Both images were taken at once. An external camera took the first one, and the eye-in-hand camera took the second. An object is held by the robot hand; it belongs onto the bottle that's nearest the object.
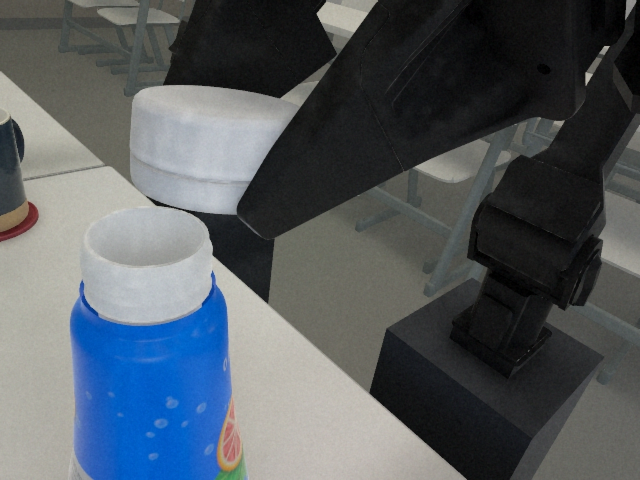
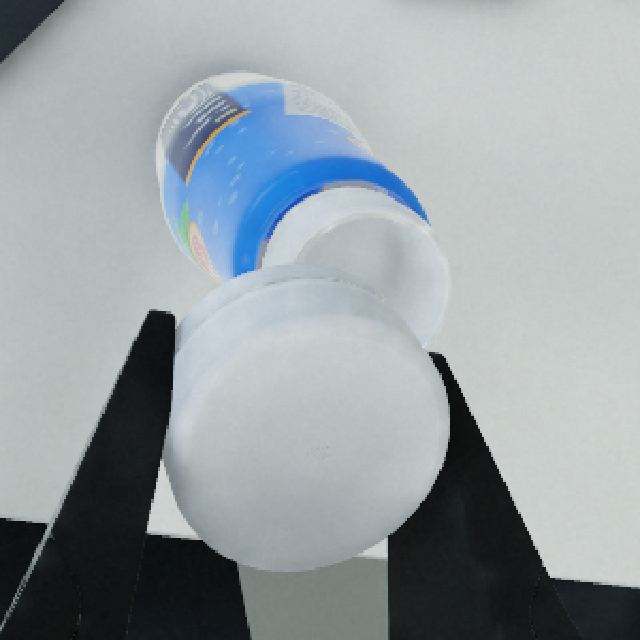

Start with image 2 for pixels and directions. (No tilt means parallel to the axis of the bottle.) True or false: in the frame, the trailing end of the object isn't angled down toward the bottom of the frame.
False
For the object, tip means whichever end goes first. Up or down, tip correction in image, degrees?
Down 6°
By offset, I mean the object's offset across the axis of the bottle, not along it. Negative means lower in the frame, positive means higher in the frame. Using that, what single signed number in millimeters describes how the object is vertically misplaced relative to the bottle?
-7.1 mm
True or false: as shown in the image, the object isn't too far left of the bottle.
False
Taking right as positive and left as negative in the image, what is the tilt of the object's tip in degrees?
-3°
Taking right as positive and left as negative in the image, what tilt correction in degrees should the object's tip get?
3°
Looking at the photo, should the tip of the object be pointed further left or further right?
It should be pointed further right.
